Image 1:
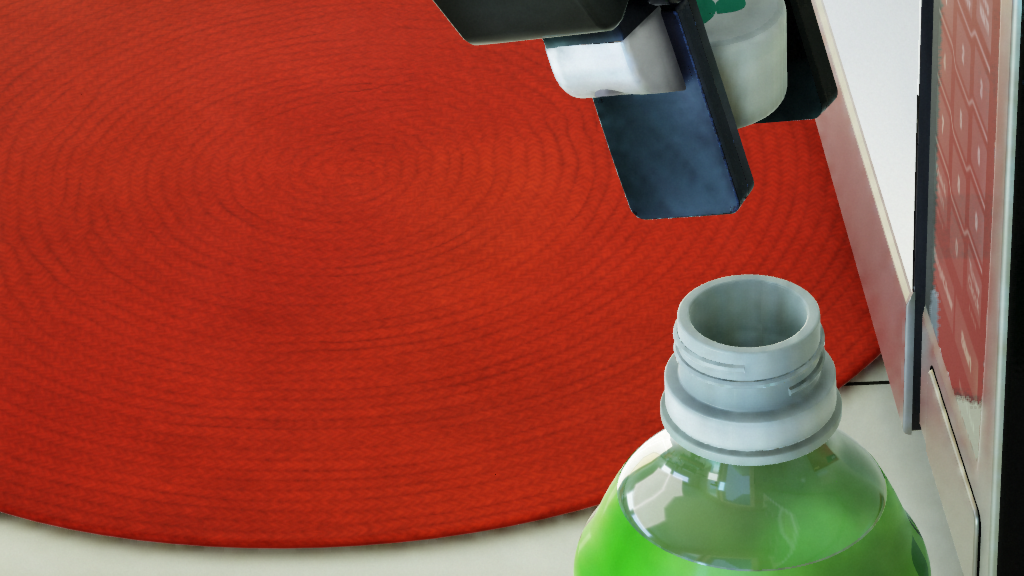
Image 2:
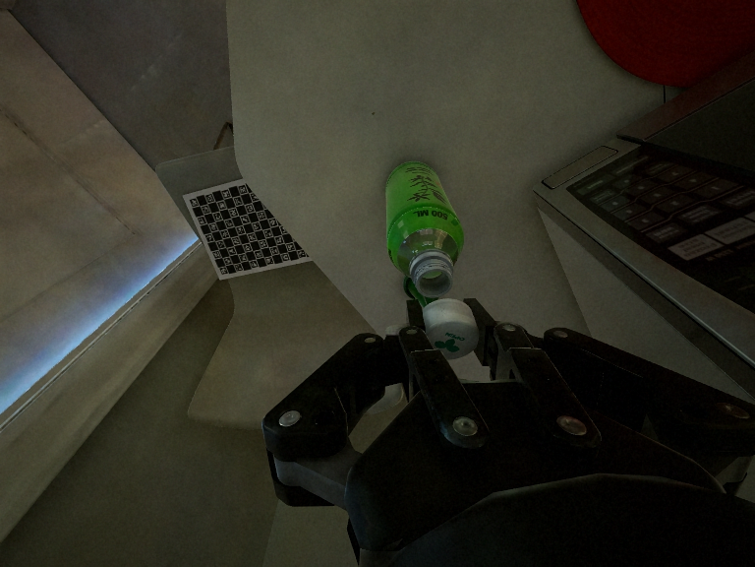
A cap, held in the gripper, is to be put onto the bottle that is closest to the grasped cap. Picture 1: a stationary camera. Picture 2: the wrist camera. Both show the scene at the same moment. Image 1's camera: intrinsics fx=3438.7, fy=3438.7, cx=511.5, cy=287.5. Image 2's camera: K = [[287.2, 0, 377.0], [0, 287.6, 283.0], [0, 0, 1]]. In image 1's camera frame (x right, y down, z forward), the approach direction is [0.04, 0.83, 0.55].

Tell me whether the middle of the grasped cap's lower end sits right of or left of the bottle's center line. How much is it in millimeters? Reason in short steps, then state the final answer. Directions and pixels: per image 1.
Leading end at (699,93), bottle at (748,312)
Gap along the axis ≈ 43.2 mm
Pushed straight on, it lands at (702,304)
Its miss has a component of 46.2 px left
Scale that way ≈ 5.67 px/mm
Offset = 46.2 / 5.67 = 8.1 mm
Answer: Left, 8.1 mm

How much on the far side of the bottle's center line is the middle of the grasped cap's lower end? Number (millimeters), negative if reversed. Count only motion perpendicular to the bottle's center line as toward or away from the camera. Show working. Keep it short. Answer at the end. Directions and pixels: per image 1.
Image 1: leading end at (699,93), bottle at (748,312)
Image 2: leading end at (444,318), bottle at (434,284)
Let g be the gap along the axis, d the offset away from image 1's camera, and s the offset to the right in image 1
s ≈ -8.2 mm
In image 1 it looks 37.4 mm out along the axis: 0.83 g + 0.56 d = 37.4
In image 2 it looks 1.1 mm across the axis (right is positive): 0.98 d + 0.21 s = 1.1
Solving: g = 43.1 mm, d = 2.9 mm
Answer: 2.9

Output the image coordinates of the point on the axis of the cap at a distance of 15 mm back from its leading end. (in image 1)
(697,15)

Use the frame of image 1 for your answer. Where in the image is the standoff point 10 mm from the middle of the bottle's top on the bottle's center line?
(748,265)

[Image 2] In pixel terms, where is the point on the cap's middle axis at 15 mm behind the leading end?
(449,338)

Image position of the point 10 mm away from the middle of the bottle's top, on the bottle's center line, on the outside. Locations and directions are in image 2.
(436,293)

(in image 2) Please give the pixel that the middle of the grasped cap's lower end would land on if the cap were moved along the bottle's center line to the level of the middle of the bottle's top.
(433,273)

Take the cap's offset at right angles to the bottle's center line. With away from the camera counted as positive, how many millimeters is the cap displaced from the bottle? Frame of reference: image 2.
-8.6 mm

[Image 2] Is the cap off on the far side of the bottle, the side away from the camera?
No

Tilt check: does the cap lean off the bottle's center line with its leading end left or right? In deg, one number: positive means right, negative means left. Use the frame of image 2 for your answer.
0
